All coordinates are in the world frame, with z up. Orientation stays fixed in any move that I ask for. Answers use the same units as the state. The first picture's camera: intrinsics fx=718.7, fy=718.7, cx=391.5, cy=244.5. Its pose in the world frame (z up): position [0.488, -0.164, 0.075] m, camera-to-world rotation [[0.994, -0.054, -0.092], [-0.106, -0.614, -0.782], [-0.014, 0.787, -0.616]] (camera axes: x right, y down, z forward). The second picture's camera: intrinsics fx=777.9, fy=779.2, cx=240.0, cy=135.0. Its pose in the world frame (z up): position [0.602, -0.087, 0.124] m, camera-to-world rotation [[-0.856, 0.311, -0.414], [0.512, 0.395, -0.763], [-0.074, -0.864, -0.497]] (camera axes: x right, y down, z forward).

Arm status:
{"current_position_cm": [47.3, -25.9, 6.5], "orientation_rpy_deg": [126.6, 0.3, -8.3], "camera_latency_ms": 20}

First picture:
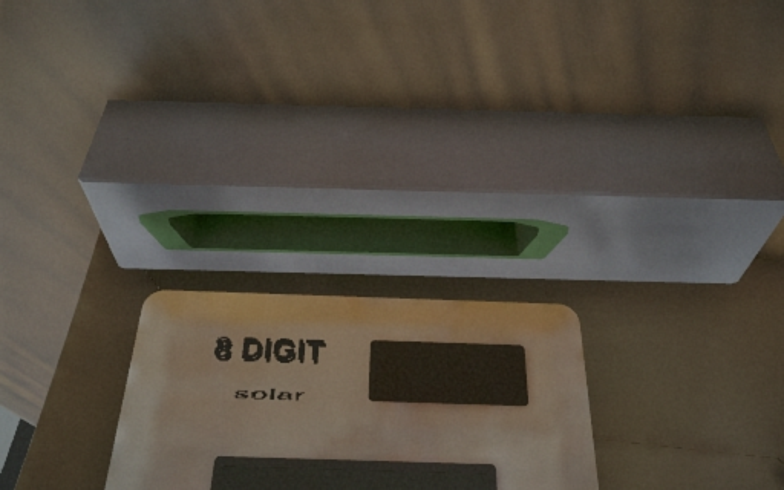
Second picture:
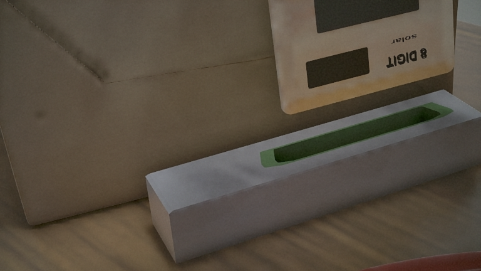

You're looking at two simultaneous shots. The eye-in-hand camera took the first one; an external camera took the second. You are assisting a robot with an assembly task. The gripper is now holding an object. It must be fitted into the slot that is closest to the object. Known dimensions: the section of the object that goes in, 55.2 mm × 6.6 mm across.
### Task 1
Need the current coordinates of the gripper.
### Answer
[47.3, -25.9, 6.5]
